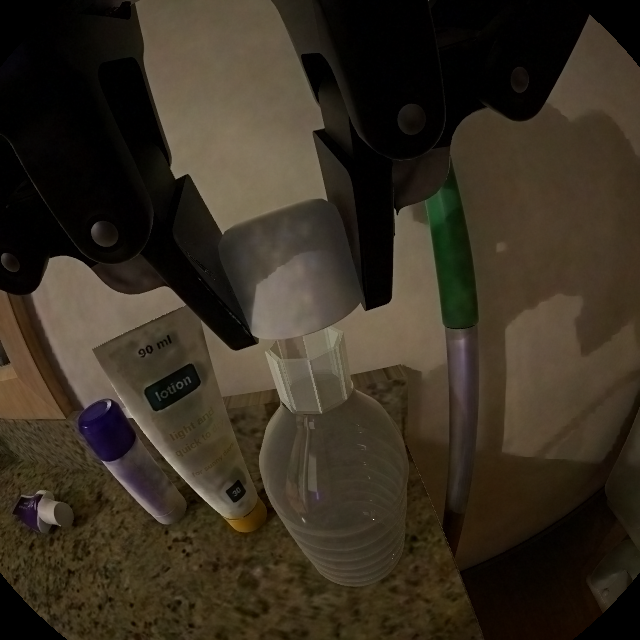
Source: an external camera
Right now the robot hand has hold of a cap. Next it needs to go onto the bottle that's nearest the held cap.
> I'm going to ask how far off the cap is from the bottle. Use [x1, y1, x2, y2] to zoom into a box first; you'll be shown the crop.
[180, 160, 480, 460]
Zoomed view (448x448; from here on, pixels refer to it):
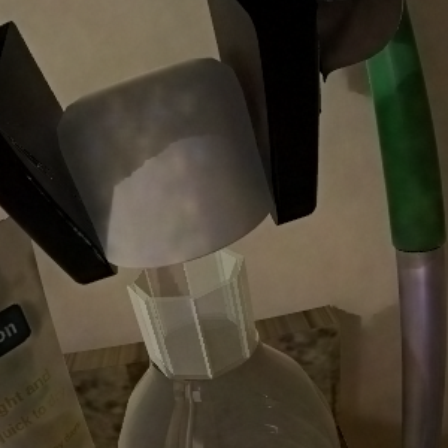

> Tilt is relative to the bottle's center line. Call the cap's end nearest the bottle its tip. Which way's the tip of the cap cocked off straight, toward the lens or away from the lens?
Away

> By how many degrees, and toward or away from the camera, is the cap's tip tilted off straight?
4 degrees, away from the camera.

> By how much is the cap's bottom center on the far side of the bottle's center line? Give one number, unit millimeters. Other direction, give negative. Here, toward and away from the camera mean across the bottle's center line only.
-10

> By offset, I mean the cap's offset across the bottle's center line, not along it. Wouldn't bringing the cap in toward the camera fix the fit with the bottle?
No
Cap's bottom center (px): (185, 218)
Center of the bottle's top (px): (185, 270)
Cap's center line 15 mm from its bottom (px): (154, 129)
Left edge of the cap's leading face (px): (101, 247)
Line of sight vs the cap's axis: 67 degrees
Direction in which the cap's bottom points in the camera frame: [0.28, 0.85, 0.45]
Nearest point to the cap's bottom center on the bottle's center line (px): (170, 203)
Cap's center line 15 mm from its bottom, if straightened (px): (165, 125)
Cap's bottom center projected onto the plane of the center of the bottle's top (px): (201, 293)
